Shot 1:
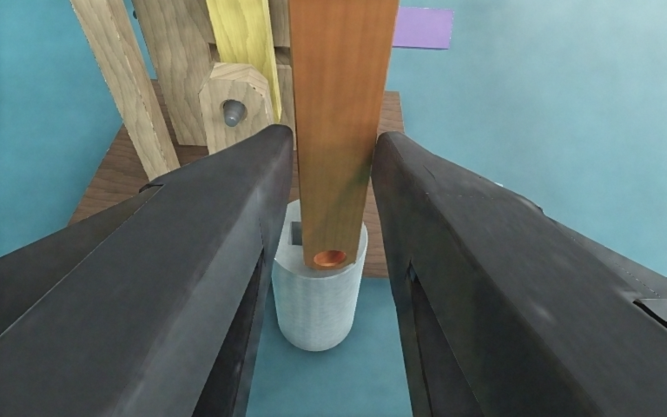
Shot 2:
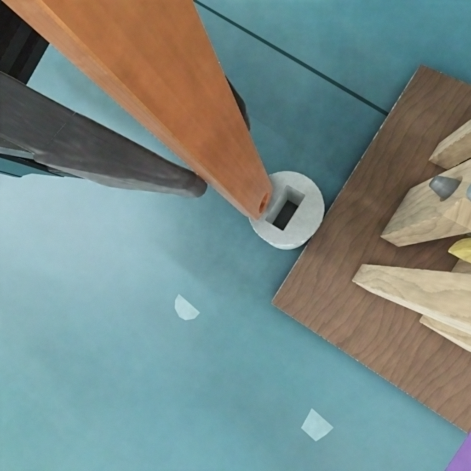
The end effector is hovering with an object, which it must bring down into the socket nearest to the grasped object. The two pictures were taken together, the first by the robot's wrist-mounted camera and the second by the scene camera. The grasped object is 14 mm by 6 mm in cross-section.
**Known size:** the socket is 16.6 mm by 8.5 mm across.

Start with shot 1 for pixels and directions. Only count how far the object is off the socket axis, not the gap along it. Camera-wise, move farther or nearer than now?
Farther

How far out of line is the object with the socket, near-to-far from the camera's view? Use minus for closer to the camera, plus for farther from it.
-9.2 mm

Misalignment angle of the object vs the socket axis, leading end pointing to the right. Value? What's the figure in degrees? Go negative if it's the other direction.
1

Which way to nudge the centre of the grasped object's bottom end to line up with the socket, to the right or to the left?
left

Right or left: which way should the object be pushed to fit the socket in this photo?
It should be pushed to the left.

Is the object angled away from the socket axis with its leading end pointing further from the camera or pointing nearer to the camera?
further

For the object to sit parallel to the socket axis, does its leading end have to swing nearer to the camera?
yes

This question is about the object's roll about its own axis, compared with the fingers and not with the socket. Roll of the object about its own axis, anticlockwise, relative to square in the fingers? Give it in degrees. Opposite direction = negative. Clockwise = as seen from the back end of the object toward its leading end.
7

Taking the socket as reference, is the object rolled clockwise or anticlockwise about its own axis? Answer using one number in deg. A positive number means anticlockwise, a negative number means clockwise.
7

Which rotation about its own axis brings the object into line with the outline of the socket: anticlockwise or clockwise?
clockwise

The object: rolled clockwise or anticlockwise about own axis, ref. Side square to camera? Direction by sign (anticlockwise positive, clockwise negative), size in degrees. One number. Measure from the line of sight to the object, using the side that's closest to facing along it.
7

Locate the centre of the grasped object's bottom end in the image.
(329, 260)

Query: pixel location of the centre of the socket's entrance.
(317, 234)

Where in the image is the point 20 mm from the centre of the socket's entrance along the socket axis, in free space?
(318, 188)

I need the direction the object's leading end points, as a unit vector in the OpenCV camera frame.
[-0.03, 0.57, 0.82]

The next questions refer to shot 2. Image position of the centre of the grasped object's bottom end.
(260, 204)

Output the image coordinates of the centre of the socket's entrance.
(285, 207)

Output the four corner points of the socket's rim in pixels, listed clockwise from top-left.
(287, 184), (306, 195), (283, 231), (264, 220)

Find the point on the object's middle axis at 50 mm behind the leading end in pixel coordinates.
(223, 152)

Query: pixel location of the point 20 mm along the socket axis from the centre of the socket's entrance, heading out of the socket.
(284, 197)

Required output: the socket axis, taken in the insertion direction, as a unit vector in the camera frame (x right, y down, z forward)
[0.19, 0.08, 0.98]

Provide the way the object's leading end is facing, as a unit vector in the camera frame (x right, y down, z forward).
[0.25, 0.13, 0.96]

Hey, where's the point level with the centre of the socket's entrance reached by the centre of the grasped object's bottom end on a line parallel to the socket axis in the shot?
(260, 204)

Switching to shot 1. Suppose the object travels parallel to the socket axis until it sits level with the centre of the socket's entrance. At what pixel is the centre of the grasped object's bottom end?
(328, 261)
